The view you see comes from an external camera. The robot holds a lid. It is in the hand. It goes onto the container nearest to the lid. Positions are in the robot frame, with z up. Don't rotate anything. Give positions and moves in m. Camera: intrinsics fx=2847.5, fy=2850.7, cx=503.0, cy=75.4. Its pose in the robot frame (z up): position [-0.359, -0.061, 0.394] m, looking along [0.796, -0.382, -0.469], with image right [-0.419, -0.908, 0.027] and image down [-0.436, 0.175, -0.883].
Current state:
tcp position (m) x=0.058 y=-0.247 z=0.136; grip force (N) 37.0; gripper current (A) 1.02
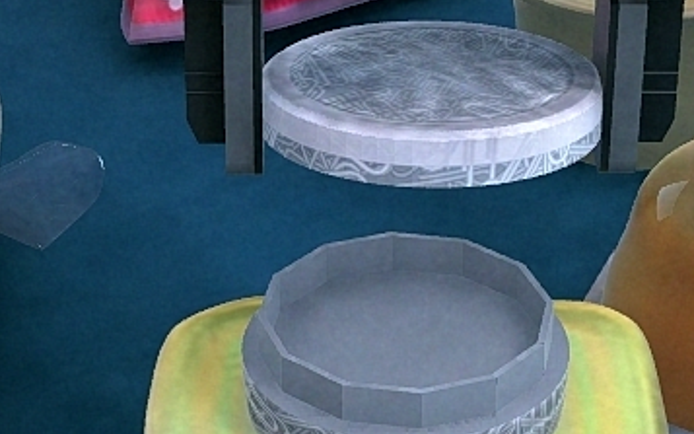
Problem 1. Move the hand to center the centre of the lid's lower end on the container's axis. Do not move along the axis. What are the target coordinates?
x=0.059 y=-0.243 z=0.136
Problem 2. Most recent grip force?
37.0 N
